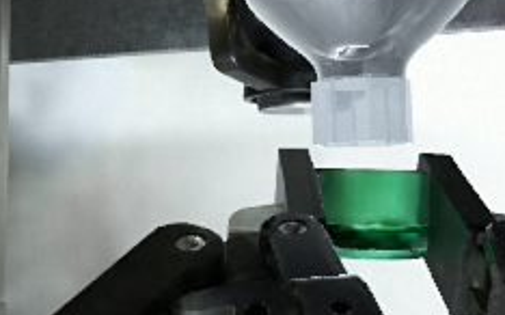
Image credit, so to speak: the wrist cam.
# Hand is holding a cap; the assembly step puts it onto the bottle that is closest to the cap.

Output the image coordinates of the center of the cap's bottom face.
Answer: (364, 169)
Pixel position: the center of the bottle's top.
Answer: (362, 144)
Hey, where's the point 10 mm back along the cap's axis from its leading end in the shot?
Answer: (363, 211)
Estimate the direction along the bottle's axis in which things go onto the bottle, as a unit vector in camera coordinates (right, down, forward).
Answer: [-0.01, -1.00, 0.10]
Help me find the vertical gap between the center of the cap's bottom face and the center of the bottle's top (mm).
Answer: 6.5
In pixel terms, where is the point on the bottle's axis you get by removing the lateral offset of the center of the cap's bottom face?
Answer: (363, 170)
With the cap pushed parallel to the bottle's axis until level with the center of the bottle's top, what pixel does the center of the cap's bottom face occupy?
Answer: (363, 142)
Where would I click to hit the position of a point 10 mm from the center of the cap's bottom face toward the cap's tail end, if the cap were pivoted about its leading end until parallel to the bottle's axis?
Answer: (365, 211)
